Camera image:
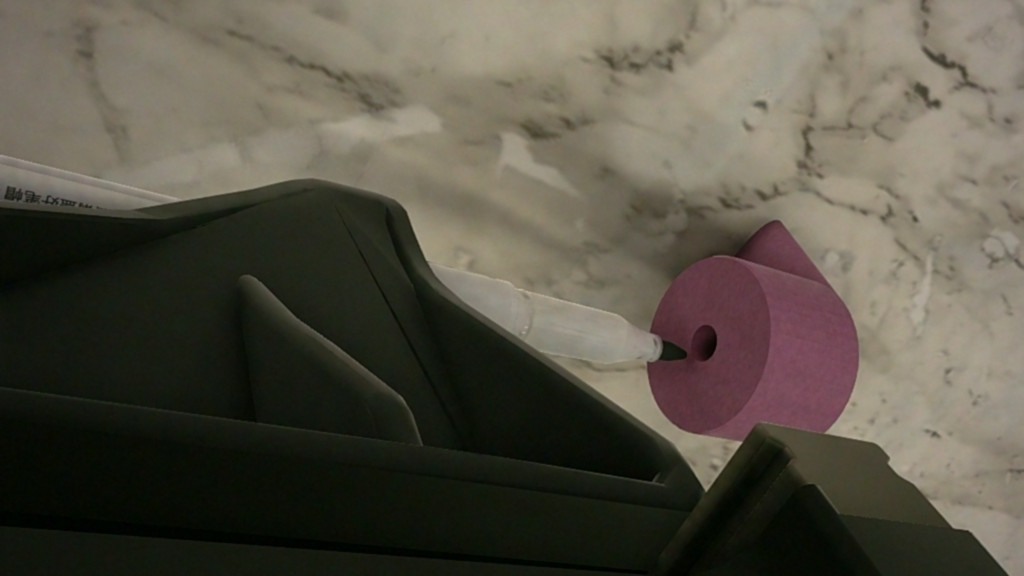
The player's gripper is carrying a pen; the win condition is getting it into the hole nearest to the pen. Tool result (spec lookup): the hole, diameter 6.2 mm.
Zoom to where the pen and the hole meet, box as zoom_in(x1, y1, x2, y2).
zoom_in(510, 220, 760, 470)
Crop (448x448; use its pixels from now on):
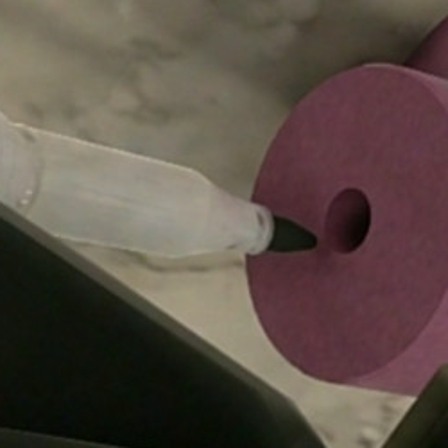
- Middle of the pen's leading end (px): (315, 242)
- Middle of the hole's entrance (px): (347, 220)
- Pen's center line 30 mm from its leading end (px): (48, 184)
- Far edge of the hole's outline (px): (325, 216)
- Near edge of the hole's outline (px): (370, 225)
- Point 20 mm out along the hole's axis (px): (174, 180)
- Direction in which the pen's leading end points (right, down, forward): [0.84, 0.20, 0.50]
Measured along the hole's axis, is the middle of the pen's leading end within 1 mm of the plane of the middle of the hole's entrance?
Yes
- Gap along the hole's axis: 0 mm
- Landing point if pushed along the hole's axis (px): (318, 243)
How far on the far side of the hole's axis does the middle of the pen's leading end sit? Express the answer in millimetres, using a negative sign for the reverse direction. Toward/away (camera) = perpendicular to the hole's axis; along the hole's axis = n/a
3
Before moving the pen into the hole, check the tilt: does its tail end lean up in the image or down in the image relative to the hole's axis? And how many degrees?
0°
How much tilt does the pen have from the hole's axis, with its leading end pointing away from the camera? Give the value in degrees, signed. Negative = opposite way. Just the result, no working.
0
